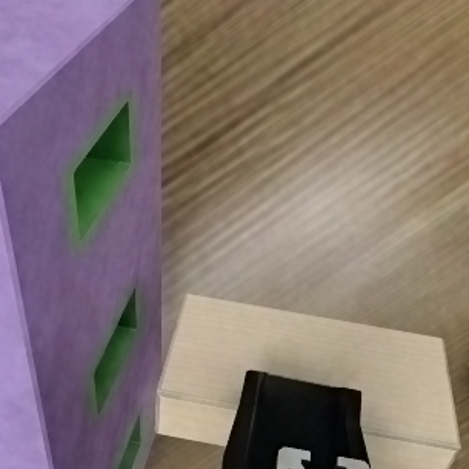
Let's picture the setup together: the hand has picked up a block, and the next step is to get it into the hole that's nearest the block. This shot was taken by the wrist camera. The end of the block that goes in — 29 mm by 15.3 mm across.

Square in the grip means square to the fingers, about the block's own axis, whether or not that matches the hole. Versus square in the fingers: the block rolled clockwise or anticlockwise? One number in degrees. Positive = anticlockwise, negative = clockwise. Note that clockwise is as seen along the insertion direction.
-2.3

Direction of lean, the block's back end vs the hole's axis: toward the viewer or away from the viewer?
away

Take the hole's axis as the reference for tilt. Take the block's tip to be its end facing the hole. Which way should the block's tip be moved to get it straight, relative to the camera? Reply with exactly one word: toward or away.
away

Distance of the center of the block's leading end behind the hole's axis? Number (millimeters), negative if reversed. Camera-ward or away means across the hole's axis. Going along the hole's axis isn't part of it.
-19

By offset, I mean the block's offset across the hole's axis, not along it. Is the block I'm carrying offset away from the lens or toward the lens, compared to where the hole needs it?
It's offset toward the lens.

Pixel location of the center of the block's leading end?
(170,360)

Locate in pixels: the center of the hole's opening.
(117,349)

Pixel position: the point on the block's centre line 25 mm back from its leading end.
(280,380)

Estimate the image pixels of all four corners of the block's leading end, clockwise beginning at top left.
(185,291), (181,334), (153,435), (155,391)

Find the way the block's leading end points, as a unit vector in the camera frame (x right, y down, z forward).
[-0.98, -0.17, 0.05]

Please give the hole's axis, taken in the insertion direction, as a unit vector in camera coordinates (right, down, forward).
[-0.98, -0.17, 0.12]

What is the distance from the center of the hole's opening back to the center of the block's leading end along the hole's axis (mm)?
17

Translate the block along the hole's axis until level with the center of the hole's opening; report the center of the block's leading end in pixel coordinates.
(96,345)
